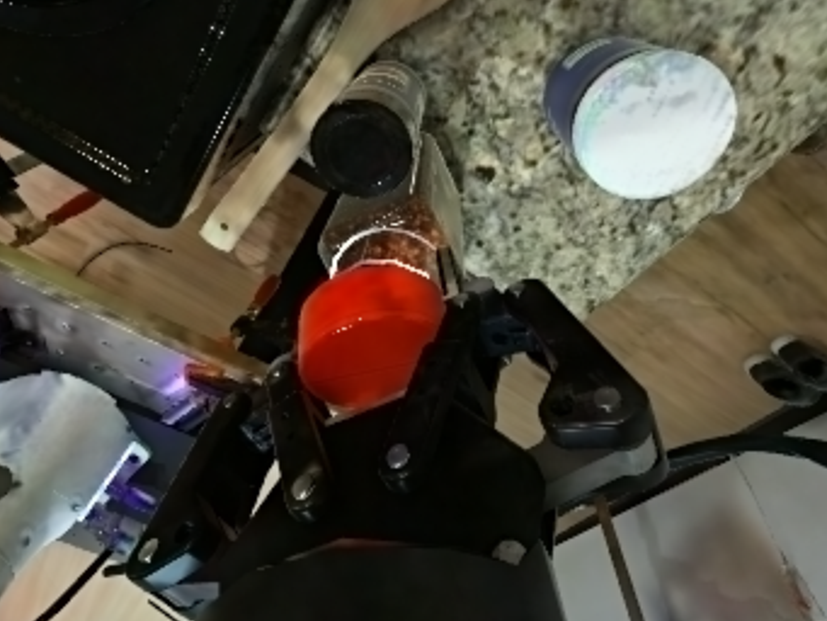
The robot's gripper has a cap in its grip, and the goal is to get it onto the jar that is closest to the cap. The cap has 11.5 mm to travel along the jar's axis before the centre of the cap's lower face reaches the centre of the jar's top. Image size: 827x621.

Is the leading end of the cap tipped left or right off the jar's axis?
left
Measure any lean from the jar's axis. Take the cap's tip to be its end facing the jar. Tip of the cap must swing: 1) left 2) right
2
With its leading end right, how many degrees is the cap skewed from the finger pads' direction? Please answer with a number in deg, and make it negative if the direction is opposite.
-1
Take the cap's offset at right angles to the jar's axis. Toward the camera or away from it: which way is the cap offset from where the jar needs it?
Toward
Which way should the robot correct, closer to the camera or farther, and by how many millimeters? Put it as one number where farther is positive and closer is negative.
+4.4 mm
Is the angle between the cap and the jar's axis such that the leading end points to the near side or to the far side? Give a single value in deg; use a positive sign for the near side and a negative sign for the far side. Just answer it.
10
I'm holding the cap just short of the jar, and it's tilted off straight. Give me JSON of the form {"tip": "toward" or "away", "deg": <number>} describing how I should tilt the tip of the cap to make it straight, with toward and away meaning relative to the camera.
{"tip": "away", "deg": 10}
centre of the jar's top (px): (384, 311)
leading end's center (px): (375, 319)
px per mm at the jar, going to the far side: 1.9
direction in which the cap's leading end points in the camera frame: [-0.14, -0.65, 0.75]
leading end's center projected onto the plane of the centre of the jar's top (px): (378, 301)
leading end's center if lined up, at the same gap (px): (381, 329)
